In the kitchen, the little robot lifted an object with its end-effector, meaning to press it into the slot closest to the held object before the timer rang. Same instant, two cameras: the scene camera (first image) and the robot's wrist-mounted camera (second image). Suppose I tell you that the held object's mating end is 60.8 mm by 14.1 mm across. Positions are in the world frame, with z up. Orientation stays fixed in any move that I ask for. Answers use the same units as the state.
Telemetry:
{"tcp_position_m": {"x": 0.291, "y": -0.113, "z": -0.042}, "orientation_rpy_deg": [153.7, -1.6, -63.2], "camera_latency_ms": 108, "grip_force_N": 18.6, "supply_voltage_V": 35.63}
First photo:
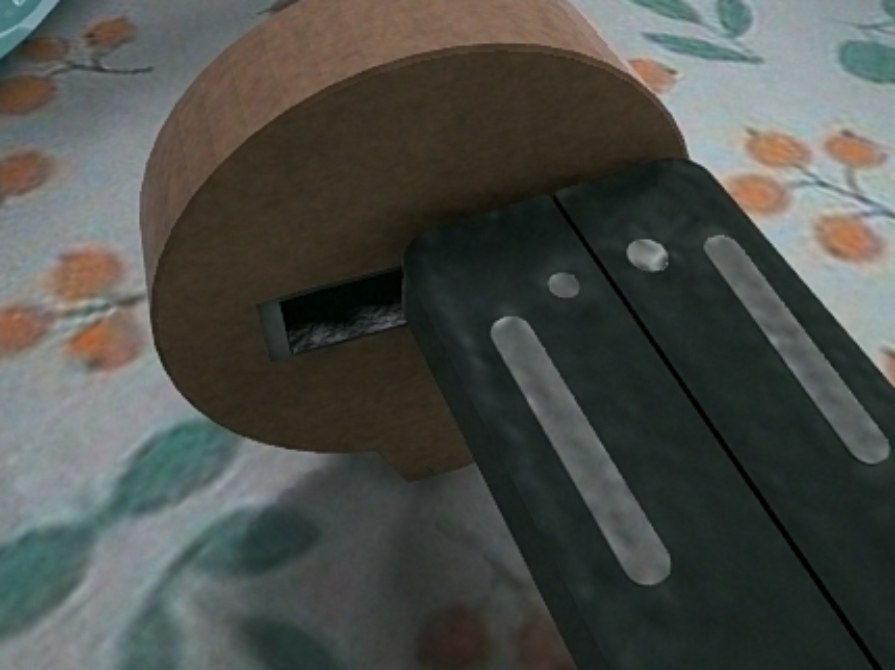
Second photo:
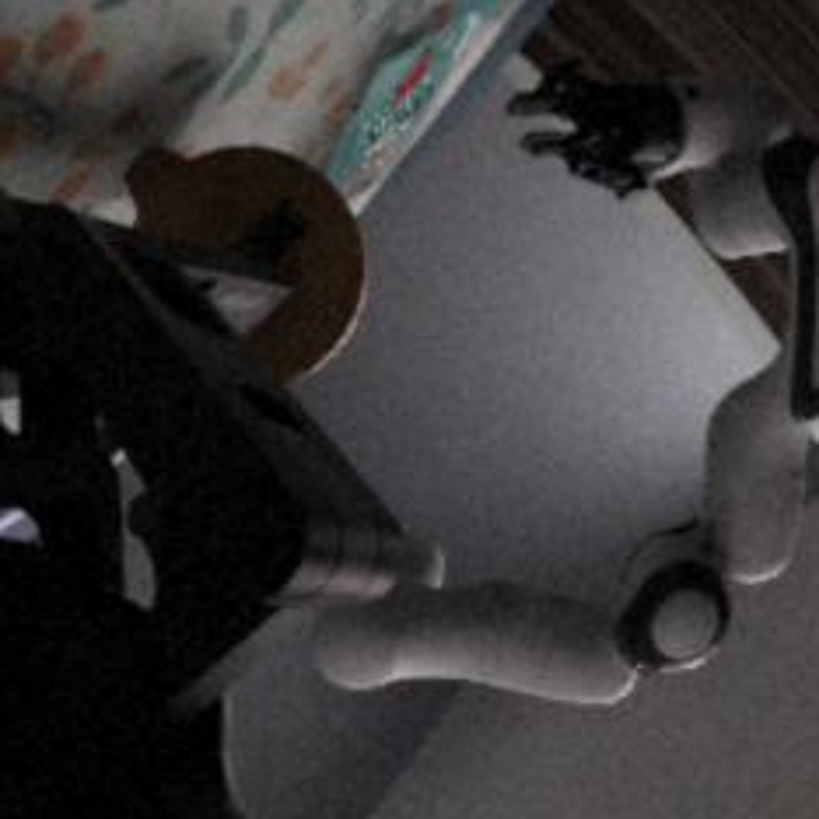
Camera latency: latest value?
108 ms
